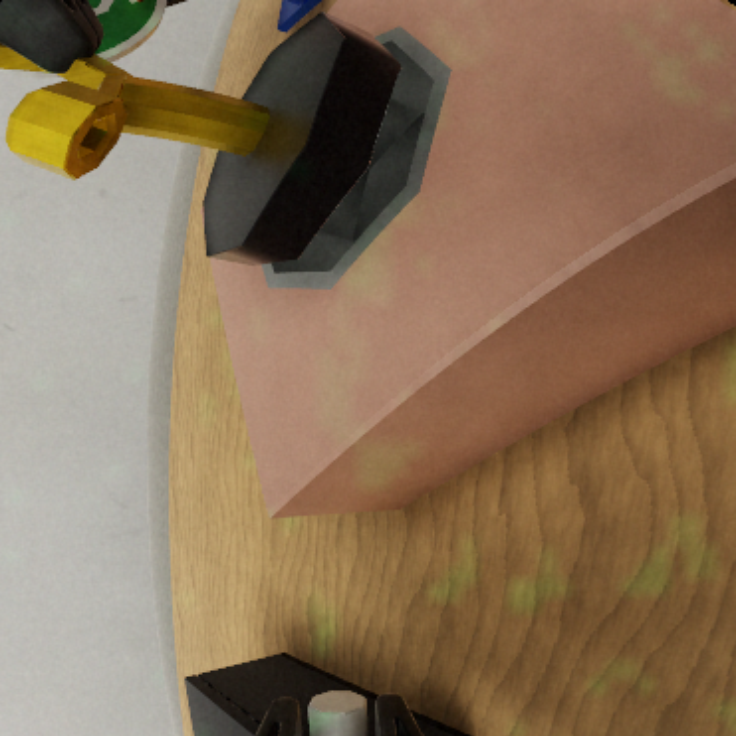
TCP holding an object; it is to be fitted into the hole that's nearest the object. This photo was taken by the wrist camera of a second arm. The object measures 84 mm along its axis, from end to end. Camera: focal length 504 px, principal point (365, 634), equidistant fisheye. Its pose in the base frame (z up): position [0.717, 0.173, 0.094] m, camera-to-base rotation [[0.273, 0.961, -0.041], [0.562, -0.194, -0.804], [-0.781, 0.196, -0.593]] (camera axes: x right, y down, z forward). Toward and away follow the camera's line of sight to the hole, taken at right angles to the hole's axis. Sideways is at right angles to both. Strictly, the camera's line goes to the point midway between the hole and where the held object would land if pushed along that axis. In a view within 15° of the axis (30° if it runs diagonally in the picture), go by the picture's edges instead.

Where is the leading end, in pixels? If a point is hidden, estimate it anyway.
(309, 148)

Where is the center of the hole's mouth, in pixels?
(327, 154)

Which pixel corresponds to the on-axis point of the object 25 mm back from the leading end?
(167, 111)

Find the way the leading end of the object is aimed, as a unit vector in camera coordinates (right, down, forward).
[0.81, -0.12, 0.58]

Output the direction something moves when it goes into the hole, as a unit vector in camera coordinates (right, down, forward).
[0.78, -0.20, 0.59]

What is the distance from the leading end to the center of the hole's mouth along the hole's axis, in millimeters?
3.5 mm

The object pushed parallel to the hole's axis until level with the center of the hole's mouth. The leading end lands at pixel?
(326, 154)

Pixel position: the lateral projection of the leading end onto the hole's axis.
(310, 149)

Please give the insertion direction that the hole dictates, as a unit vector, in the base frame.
[0.00, 0.00, -1.00]

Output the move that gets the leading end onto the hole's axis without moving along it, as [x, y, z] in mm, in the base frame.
[0.3, 0.1, 0.0]

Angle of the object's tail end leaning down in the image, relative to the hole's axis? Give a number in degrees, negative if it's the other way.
-1

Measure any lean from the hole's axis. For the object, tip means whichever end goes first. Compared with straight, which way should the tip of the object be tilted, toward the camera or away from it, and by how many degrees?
Away from the camera, 5°

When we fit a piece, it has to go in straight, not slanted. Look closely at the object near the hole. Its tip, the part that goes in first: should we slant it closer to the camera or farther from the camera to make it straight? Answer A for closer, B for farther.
B

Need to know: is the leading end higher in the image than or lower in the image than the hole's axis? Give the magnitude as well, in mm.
Higher, 0.1 mm

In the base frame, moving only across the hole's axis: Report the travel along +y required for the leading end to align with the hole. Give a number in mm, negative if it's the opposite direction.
0.1

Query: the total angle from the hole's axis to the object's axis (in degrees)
5°
